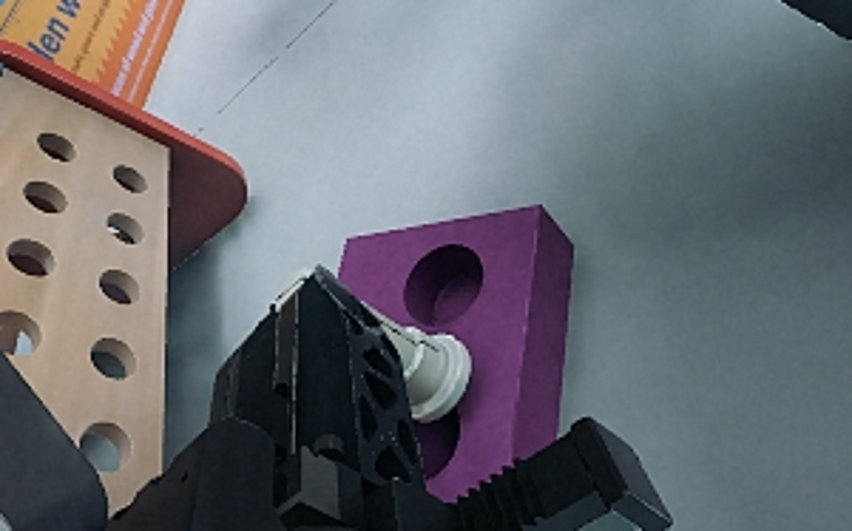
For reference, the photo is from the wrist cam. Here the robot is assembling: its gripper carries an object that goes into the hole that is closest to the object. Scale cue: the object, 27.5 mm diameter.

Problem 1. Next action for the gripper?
Swing the object's back end 16 deg closer to the camera, pivoting on its leading end. Move the object 17.1 mm down in the image and 1.6 mm farther from the camera. Then push it straight in.

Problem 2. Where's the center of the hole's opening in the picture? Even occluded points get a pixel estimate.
[415, 431]

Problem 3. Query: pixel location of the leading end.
[438, 381]

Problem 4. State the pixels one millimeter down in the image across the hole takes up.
3.3

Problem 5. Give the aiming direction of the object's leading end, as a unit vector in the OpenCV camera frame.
[0.76, 0.50, 0.41]

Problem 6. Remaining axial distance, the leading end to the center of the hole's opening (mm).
3.0 mm

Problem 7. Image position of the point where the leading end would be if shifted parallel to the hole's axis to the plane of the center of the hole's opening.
[443, 384]

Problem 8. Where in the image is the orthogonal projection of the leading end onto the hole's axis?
[410, 429]

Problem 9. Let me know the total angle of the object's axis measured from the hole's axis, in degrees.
16 deg
